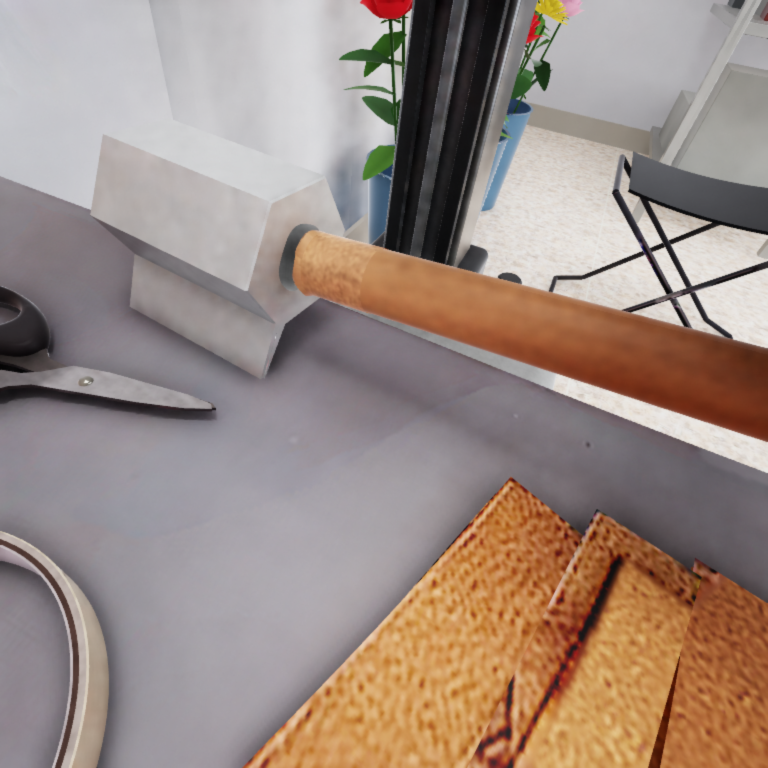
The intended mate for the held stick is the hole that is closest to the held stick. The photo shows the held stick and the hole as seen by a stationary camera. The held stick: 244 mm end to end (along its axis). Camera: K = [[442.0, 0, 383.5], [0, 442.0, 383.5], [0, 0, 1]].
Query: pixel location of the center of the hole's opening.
[301, 256]
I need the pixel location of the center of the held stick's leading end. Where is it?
[310, 261]
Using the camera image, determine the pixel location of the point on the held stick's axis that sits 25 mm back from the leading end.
[384, 283]
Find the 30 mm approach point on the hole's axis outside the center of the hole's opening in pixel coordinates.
[388, 295]
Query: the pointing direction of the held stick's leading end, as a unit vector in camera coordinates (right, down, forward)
[-0.87, -0.34, 0.37]
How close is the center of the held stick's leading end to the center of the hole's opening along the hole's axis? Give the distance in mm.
3.4 mm
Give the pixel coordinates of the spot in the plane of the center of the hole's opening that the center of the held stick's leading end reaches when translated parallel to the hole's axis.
[300, 257]
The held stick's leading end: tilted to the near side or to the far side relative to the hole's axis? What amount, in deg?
far side, 4°
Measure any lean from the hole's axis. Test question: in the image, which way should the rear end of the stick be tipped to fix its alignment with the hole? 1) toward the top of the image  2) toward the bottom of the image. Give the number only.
2
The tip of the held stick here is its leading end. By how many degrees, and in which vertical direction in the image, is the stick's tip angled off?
6° down
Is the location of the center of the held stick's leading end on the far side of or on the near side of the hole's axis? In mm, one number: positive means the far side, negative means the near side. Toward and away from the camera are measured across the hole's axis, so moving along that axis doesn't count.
-0.2
